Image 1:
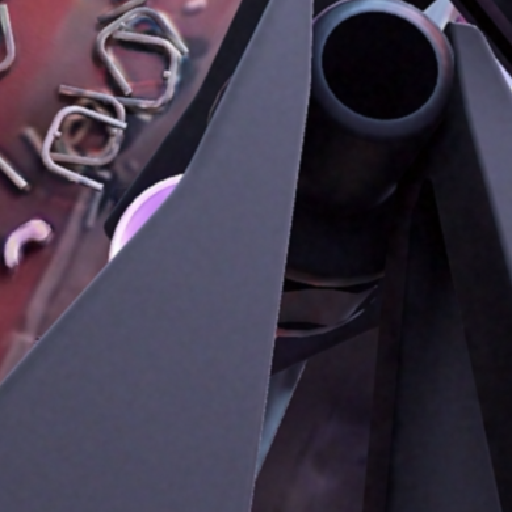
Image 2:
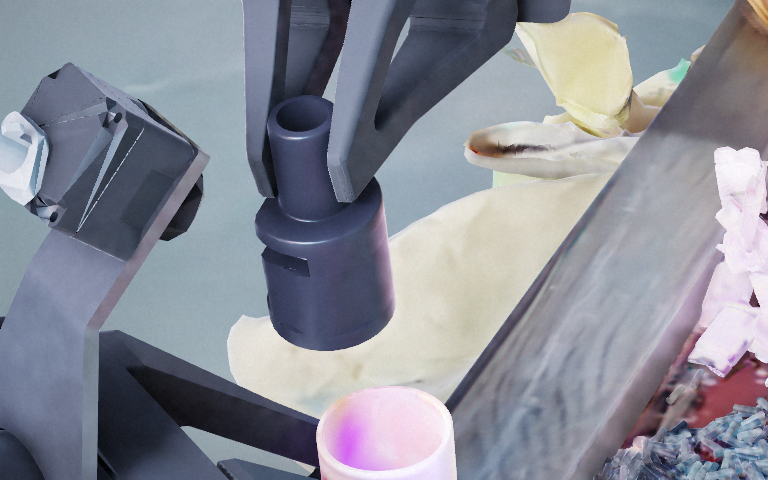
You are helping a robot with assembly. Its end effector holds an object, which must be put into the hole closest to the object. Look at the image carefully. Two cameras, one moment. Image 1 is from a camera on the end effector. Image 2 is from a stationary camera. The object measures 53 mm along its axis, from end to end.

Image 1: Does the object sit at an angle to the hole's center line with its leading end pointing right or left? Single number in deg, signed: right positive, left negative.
-1

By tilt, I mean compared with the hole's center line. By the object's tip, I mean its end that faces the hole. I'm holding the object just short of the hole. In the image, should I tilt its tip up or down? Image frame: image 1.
Up

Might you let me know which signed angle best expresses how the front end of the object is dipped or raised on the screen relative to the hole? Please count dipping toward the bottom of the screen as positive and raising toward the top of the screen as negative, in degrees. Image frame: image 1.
+6°

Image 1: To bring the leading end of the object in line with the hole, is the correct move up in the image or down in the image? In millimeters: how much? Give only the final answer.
Up, 0.7 mm

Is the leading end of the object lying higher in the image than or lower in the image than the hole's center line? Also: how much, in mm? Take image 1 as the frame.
Lower, 0.7 mm

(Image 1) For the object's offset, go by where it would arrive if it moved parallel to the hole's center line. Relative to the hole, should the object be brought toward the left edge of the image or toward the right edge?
It should be brought toward the left edge.

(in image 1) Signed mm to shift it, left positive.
8.4 mm
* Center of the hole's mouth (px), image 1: (206, 265)
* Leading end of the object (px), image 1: (289, 234)
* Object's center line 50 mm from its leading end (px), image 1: (373, 77)
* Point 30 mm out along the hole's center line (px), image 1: (223, 232)
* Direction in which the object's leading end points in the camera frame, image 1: [-0.14, 0.33, 0.94]
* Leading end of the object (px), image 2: (333, 309)
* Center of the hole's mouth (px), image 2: (384, 428)
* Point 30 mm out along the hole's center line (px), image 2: (373, 322)
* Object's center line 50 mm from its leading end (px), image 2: (304, 126)
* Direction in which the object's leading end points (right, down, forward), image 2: [0.10, 0.75, 0.66]
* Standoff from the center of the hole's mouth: 33.5 mm
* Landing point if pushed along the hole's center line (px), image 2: (347, 427)
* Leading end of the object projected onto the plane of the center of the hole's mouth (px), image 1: (260, 271)
